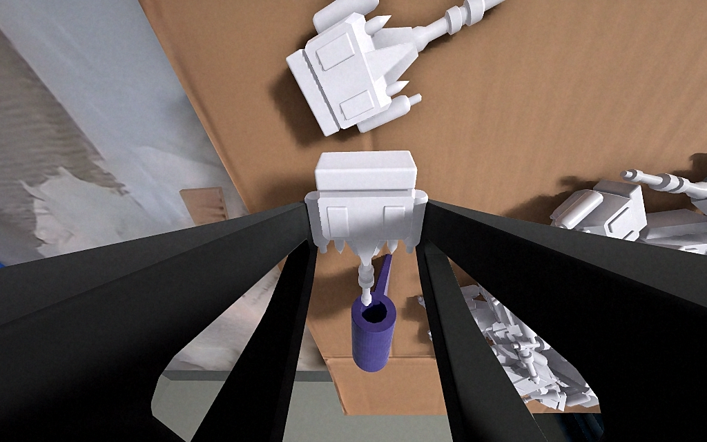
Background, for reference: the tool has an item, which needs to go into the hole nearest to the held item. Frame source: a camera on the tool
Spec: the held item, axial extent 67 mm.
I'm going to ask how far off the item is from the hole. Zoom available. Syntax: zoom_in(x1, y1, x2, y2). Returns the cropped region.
zoom_in(320, 250, 420, 350)
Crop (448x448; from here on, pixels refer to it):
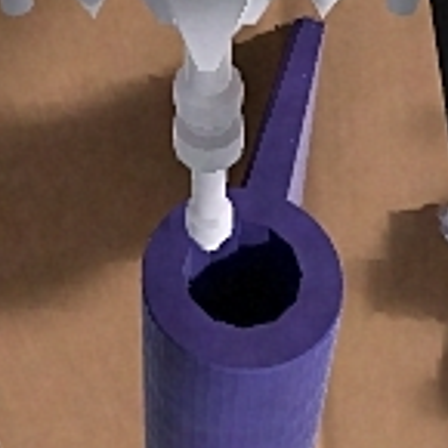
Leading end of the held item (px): (209, 240)
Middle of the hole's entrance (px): (242, 271)
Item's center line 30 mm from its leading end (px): (207, 18)
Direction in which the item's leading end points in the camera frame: [0.04, 0.80, 0.60]
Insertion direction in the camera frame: [0.01, 0.80, 0.60]
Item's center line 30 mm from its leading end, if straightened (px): (219, 20)
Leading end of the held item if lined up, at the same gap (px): (244, 246)
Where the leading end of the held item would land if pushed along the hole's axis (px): (208, 266)
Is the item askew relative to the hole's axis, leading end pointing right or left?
Right
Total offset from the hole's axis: 3.4 mm
